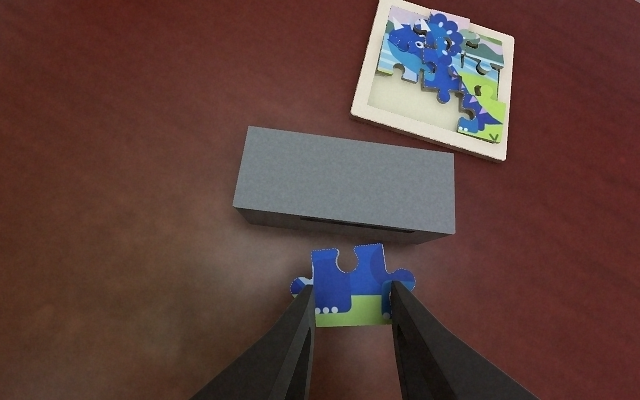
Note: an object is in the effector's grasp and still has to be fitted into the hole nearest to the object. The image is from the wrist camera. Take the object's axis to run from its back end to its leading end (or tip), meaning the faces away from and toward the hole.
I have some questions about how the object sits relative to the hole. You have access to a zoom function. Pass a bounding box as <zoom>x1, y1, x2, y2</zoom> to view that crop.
<zoom>220, 110, 500, 390</zoom>
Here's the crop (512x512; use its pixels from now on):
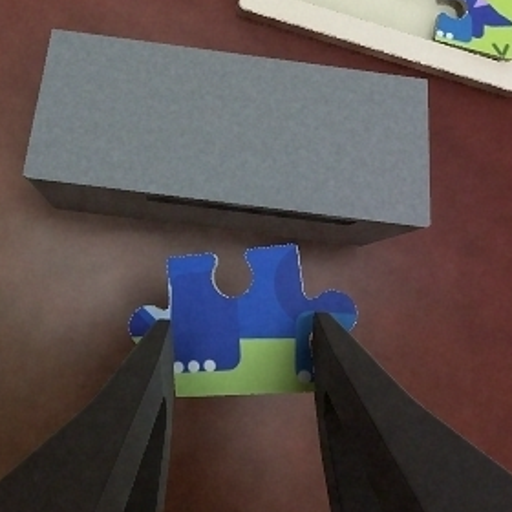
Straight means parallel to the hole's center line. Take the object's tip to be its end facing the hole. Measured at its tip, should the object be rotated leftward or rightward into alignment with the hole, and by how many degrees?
Rightward, 10°
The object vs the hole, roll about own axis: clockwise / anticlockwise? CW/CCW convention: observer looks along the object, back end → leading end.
Anticlockwise
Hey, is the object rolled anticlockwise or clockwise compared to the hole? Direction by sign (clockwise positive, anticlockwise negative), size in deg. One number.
-21
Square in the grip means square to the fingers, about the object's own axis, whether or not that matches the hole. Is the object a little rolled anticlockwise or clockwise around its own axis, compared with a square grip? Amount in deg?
12° anticlockwise
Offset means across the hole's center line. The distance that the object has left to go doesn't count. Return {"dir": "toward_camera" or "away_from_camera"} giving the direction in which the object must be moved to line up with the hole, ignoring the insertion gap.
{"dir": "away_from_camera"}
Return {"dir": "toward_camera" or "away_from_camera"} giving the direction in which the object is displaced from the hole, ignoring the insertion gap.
{"dir": "toward_camera"}
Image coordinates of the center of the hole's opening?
(250,211)
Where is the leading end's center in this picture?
(230,251)
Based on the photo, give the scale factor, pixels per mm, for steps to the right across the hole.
4.0
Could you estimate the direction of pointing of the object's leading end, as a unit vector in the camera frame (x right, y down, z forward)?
[-0.07, -0.95, 0.29]
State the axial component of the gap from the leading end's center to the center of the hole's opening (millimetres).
12.3
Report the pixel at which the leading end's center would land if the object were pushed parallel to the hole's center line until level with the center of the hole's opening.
(235,198)
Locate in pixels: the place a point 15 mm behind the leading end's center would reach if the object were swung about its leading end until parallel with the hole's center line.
(224,321)
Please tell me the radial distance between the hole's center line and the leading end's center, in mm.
13.8
